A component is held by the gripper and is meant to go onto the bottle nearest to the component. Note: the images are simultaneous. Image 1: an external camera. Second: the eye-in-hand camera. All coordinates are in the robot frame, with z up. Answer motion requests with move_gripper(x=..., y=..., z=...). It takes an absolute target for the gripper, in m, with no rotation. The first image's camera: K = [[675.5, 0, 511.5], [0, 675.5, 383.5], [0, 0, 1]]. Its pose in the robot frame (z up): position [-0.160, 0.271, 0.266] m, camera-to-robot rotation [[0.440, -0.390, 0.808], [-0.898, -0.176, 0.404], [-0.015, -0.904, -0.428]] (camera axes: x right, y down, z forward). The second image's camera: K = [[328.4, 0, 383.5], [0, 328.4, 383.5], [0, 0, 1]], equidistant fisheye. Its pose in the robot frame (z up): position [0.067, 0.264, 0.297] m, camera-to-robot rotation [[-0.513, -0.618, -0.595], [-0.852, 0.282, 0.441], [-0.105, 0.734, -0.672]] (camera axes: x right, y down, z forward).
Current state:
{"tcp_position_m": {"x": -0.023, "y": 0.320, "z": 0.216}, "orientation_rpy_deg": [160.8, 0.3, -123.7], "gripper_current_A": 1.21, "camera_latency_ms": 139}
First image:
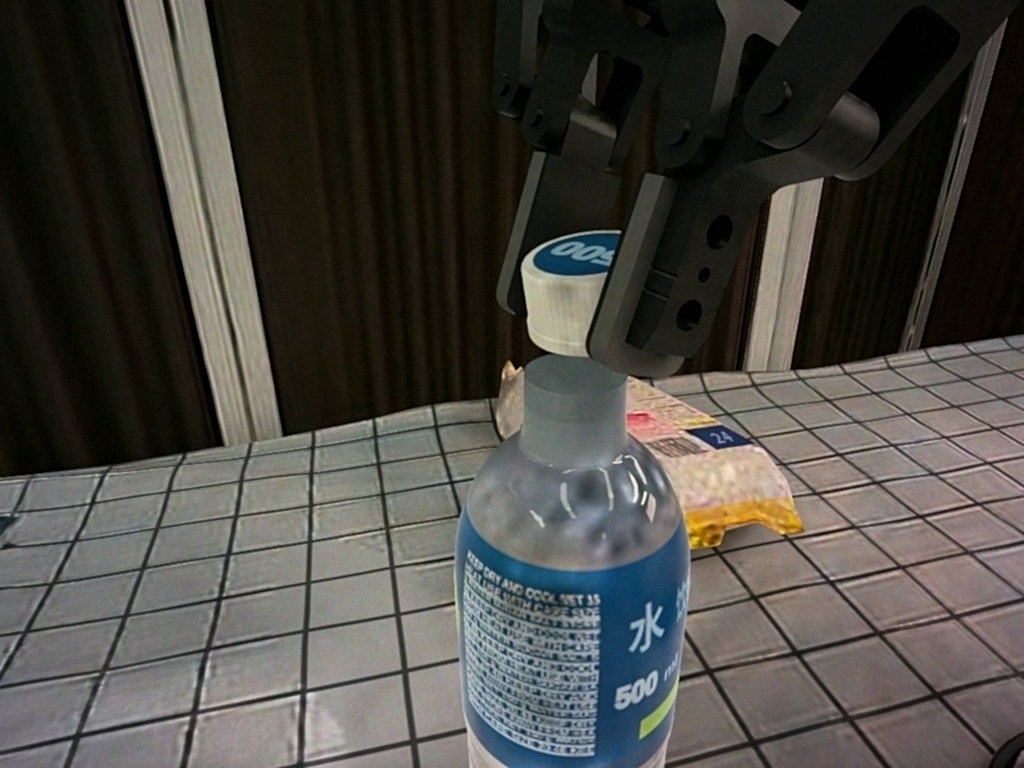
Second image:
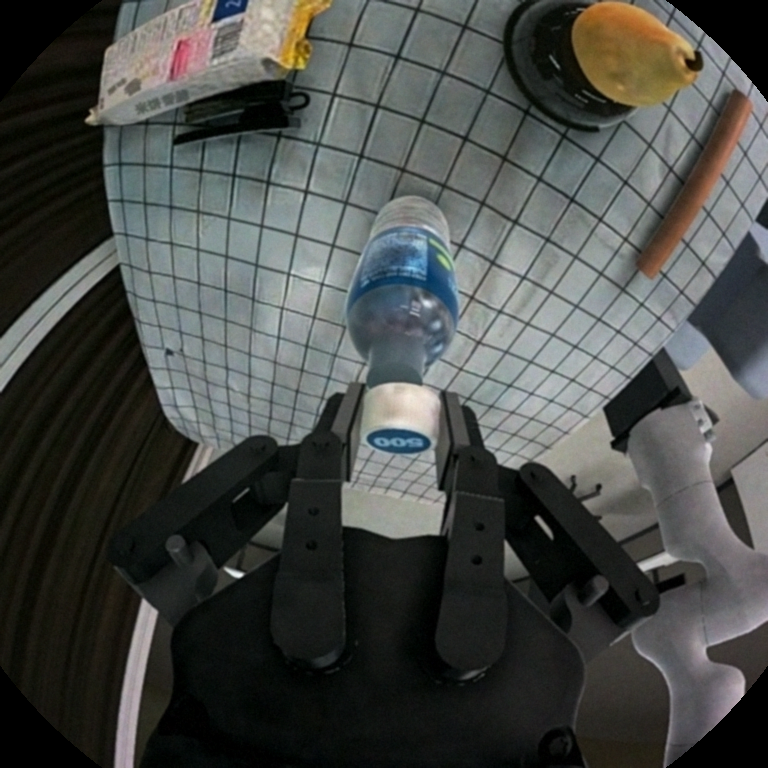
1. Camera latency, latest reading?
139 ms
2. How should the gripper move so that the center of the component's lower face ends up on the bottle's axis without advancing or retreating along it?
move_gripper(x=-0.023, y=0.325, z=0.216)
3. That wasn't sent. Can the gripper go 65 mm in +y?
move_gripper(x=-0.023, y=0.385, z=0.216)
